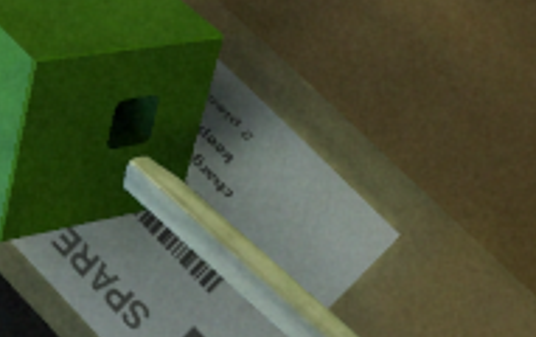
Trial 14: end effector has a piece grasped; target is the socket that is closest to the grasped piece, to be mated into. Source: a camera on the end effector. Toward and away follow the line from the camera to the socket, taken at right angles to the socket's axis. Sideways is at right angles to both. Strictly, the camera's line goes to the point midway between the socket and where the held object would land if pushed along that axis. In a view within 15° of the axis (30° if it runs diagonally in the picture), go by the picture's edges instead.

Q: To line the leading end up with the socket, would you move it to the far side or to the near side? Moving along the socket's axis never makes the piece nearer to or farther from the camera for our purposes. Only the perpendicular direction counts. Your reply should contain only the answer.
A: far side
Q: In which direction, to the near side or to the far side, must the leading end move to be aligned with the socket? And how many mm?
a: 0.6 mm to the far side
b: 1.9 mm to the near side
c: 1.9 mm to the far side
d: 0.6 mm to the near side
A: c
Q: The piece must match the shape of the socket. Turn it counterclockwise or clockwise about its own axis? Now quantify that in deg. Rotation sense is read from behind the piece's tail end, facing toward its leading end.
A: Hard to tell from this view: somewhere between 14° clockwise and 14° counterclockwise. I'd look again from closer, or from another side.
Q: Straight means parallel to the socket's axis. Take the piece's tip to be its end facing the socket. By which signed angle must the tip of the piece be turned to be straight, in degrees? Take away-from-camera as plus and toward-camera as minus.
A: +6°
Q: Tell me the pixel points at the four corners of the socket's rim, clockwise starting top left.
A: [116, 100], [161, 93], [148, 142], [105, 150]
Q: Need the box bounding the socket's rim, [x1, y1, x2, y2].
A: [105, 93, 161, 150]
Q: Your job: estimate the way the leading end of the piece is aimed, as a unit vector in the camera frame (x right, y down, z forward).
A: [-0.64, -0.50, 0.58]
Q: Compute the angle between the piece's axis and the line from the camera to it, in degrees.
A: 56°
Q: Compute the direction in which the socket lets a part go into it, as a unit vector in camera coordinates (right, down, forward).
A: [-0.56, -0.49, 0.67]
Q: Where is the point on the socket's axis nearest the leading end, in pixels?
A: [164, 151]
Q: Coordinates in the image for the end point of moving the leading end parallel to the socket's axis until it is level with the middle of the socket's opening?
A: [104, 139]
